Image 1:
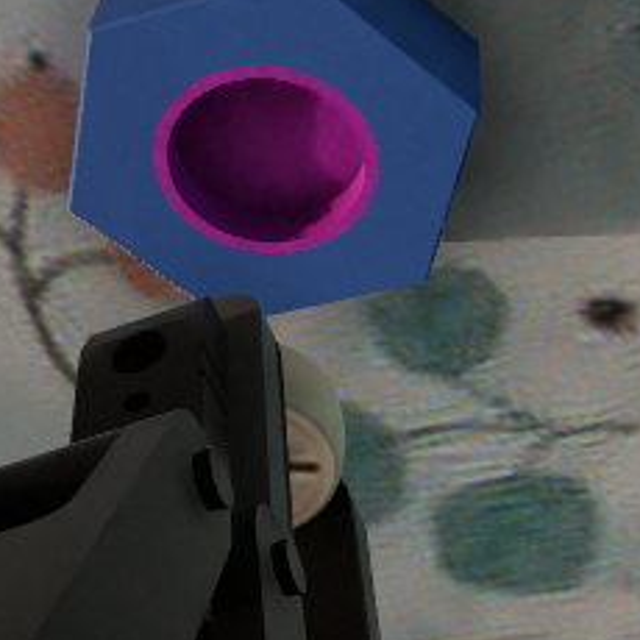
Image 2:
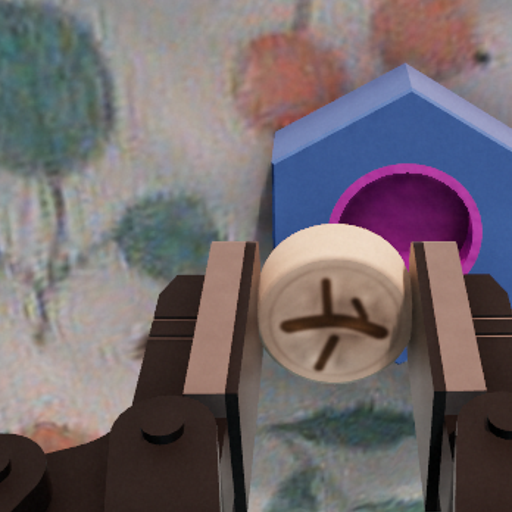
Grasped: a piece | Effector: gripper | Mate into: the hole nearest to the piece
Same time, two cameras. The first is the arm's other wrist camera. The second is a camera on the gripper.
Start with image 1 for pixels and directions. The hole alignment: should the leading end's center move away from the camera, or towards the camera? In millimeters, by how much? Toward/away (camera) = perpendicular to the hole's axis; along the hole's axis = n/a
Towards, 14.6 mm
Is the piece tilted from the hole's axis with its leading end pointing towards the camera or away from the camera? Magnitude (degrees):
Away, 2°
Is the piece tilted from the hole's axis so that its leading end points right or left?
Left
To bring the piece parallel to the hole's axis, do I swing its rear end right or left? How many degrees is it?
Left, 4°
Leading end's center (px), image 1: (239, 410)
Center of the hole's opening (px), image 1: (265, 163)
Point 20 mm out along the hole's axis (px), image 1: (249, 256)
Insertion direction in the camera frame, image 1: [0.08, -0.59, 0.80]
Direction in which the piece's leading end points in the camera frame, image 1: [0.01, -0.58, 0.82]
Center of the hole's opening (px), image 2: (405, 236)
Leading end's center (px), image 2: (335, 288)
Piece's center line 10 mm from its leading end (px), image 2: (335, 322)
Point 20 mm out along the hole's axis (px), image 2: (413, 284)
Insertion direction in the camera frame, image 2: [-0.08, -0.47, 0.88]
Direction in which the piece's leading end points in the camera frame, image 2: [-0.07, -0.54, 0.84]
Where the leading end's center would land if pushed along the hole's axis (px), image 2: (333, 211)
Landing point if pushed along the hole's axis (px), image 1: (265, 251)
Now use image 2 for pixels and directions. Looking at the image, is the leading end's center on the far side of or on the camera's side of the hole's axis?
Camera's side
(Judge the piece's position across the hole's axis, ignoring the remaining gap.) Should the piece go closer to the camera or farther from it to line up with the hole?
Farther
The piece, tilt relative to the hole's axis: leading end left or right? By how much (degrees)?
Right, 1°
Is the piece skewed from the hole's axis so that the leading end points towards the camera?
Yes
